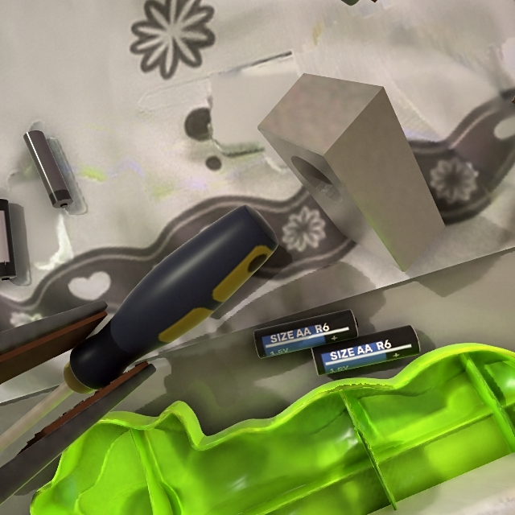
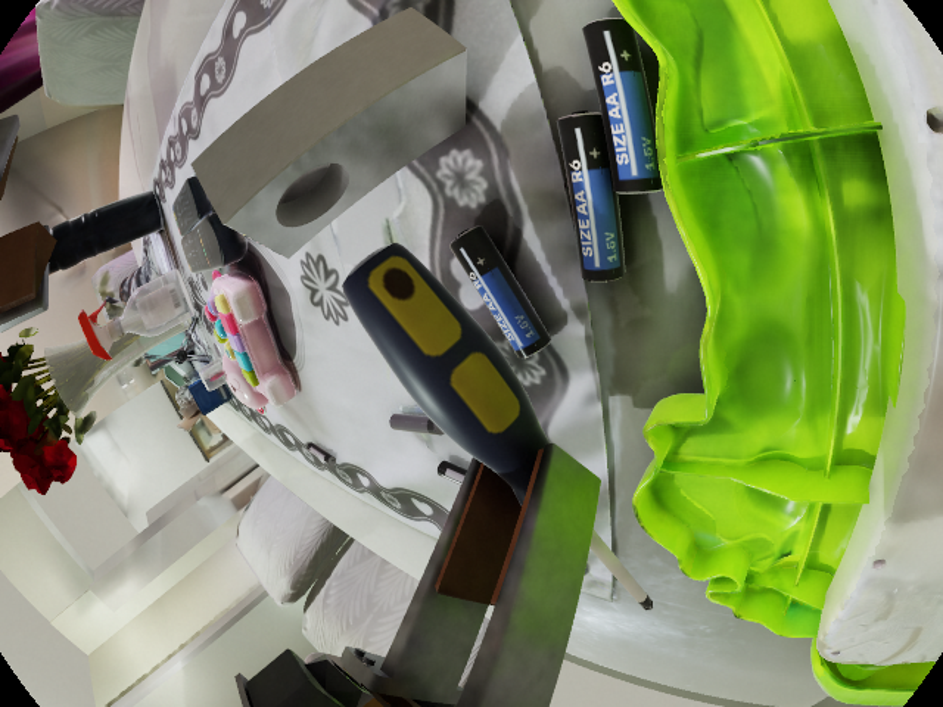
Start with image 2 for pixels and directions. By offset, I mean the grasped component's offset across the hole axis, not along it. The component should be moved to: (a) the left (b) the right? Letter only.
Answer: a
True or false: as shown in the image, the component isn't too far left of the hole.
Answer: True
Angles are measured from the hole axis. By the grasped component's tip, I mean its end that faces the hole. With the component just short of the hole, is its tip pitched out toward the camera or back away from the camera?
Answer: Out toward the camera
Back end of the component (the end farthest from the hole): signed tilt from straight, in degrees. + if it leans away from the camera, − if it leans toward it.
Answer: 13°
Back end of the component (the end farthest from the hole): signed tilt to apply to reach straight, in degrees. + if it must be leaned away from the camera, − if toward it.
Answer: -13°
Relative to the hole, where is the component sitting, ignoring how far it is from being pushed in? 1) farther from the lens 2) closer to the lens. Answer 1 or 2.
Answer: 1
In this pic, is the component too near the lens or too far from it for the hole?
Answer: Too far
